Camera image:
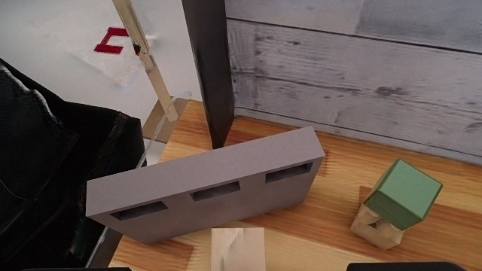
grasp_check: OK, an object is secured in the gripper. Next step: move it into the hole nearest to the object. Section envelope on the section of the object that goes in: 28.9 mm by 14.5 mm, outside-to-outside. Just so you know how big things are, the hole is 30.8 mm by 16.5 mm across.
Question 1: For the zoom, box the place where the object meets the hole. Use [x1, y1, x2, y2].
[160, 121, 310, 271]
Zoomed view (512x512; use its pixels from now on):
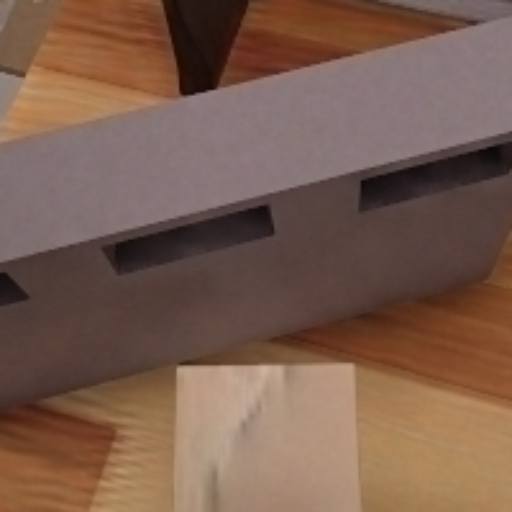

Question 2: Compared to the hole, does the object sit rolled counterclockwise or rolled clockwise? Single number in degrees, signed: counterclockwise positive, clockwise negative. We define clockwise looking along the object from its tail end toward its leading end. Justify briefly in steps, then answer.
Across its leading end, its midline runs from (180, 371) to (352, 368)
Matched to the hole, that would run from (180, 371) to (352, 367)
So it's rolled about 2° clockwise
Answer: -2

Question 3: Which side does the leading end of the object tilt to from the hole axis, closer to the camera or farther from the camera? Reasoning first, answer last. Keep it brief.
If it were straight, the object would be seen about 77° from end-on
It's seen about 82° from end-on
Its tail end leans 82 - 77 = 5° farther from the camera, so its leading end points closer to the camera
Answer: closer

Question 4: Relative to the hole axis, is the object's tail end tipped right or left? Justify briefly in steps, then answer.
Leading end at (266, 369)
10 mm back along its center line: (267, 434)
If it were straight, that would be at (281, 431)
The difference has a component of 14.1 px left
At about 6.18 px/mm, that's 14.1 / 6.18 = 2.3 mm
Its tail end leans asin(2.3 / 10) = 13° that way, so its leading end points right
Answer: left

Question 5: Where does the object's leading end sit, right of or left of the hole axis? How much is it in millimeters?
7.9 mm right

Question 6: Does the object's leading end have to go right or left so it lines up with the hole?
left

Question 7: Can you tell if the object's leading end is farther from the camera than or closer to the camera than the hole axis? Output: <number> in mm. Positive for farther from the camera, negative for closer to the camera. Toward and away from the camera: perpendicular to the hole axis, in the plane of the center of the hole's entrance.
-3.6

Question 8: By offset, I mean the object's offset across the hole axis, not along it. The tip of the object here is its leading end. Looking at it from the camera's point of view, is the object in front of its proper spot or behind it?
front

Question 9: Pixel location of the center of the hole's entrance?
(191, 240)

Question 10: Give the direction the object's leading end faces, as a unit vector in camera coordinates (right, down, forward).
[-0.01, -0.89, 0.45]

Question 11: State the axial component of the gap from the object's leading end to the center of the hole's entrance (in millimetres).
26.5

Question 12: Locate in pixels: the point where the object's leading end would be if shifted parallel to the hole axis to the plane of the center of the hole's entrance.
(232, 223)

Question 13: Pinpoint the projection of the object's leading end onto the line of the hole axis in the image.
(222, 386)
